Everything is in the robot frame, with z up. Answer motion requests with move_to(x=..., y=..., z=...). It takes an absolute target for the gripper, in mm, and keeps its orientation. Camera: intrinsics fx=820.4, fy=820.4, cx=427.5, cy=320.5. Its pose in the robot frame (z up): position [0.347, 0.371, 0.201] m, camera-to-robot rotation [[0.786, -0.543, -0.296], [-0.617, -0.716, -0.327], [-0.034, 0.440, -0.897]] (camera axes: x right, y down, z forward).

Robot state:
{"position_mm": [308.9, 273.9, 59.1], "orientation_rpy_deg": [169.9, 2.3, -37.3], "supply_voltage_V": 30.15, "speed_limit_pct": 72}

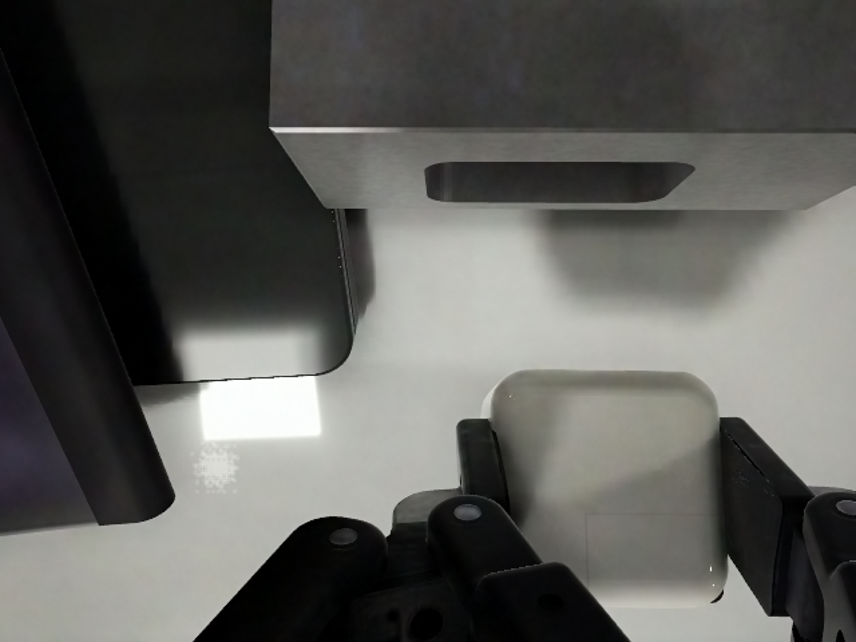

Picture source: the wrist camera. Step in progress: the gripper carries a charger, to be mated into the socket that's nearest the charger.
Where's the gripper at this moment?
[308.9, 273.9, 59.1]
